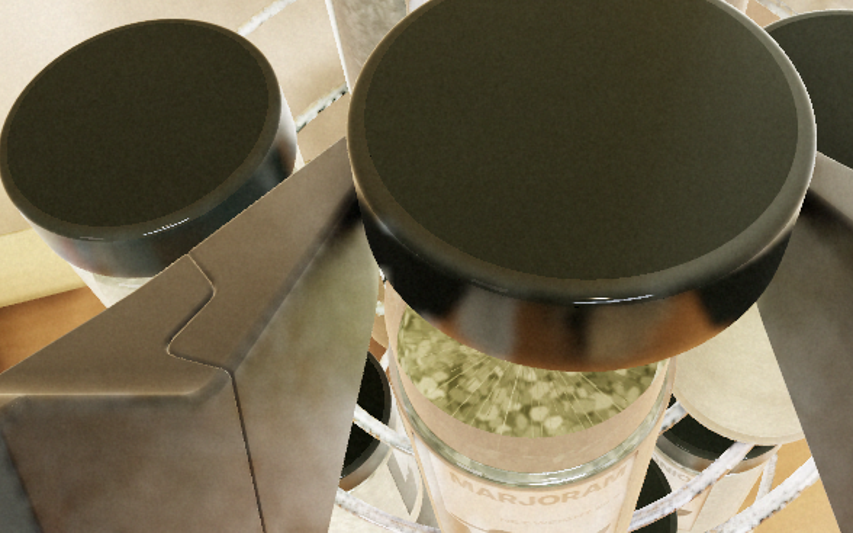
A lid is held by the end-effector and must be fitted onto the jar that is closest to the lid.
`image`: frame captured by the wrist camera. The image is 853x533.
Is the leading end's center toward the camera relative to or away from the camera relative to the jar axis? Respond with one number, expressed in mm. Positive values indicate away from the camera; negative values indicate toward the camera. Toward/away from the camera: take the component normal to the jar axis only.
-3.0
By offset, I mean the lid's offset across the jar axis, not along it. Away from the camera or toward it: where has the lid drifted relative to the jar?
Toward it
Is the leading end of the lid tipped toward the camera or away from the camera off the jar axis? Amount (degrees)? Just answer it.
toward, 5°
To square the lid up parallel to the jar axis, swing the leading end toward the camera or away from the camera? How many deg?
away, 5°
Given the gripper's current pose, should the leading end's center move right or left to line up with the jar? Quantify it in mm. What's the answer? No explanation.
left, 4.8 mm
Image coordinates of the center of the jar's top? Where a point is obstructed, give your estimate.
(531, 328)
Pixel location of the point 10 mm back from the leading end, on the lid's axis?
(576, 117)
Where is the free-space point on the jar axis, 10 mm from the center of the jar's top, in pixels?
(530, 296)
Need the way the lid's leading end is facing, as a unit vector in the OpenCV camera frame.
[0.03, 0.64, 0.77]
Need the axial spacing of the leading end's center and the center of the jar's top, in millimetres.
41.8 mm
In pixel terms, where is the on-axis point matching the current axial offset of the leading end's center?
(528, 159)
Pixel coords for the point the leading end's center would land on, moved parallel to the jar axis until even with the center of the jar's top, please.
(564, 348)
